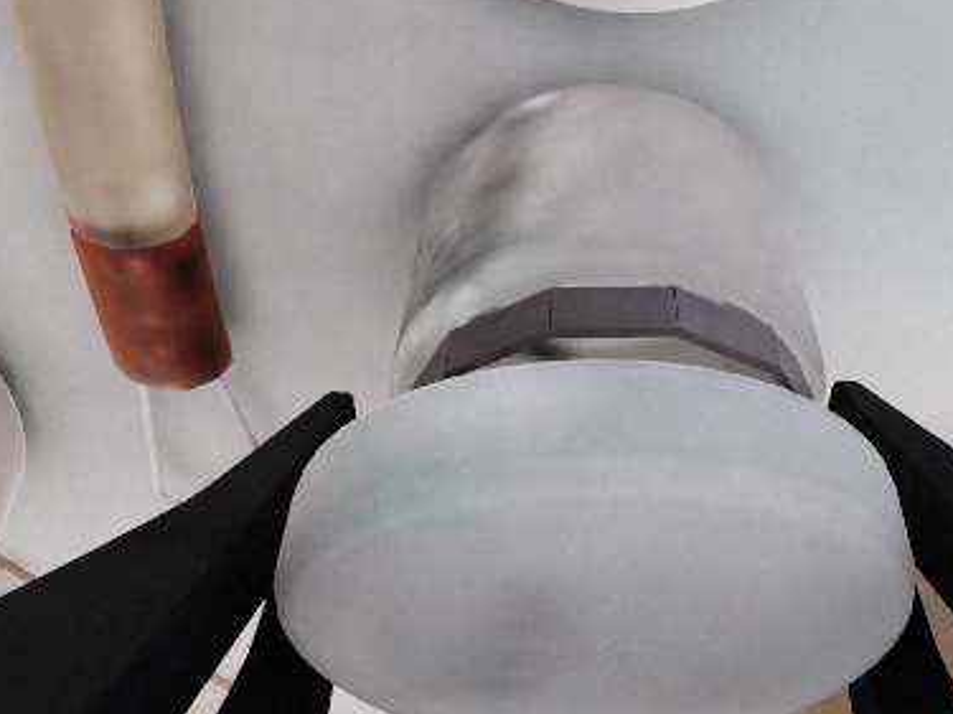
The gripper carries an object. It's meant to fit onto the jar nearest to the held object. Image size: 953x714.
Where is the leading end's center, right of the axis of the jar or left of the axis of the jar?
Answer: Left
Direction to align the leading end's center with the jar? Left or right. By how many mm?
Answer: 2 mm right
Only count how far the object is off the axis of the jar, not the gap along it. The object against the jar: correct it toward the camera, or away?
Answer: away
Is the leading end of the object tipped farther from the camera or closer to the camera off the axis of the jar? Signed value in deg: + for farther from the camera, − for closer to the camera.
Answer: -0.6
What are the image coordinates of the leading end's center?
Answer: (594, 561)
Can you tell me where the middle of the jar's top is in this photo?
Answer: (610, 474)
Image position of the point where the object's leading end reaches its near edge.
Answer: (587, 358)
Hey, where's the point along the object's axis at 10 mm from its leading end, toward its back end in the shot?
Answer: (595, 648)
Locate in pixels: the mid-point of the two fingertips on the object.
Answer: (590, 431)
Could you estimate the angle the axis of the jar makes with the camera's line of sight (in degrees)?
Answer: 53.1
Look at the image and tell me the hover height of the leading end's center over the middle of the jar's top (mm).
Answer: 23
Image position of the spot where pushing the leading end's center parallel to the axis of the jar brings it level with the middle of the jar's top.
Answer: (592, 397)
